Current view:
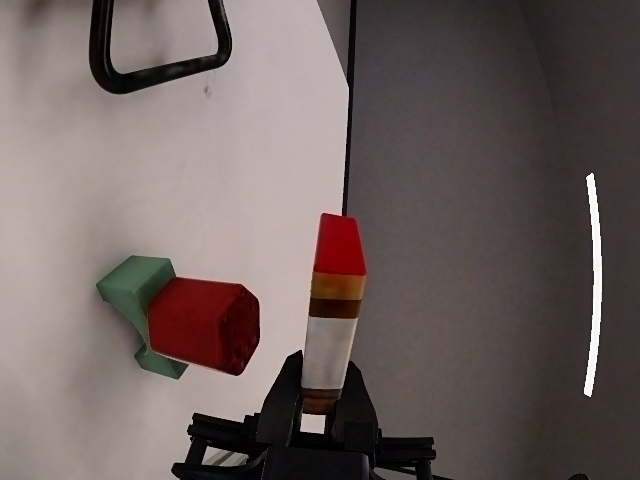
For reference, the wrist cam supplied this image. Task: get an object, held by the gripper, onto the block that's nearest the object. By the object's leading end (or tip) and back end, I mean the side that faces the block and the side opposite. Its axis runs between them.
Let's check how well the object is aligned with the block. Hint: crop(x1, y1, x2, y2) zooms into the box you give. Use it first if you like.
crop(150, 210, 420, 480)
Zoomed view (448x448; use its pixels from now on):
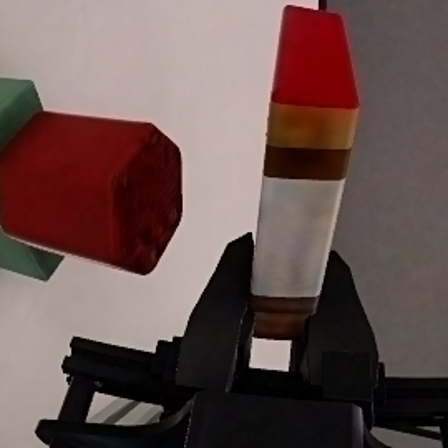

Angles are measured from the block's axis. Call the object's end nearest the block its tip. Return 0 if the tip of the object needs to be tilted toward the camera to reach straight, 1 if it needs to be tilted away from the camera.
1

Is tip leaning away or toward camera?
toward
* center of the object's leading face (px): [262, 174]
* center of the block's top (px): [153, 200]
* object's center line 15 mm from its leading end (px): [321, 181]
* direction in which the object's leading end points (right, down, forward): [-0.99, -0.11, 0.00]
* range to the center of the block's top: 15.1 cm
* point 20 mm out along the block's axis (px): [221, 210]
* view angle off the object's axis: 89 deg
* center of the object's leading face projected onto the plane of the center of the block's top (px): [157, 162]
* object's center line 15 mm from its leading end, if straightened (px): [320, 180]
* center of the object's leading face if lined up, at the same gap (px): [258, 215]
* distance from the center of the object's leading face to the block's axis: 10.5 mm
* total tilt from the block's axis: 16 deg
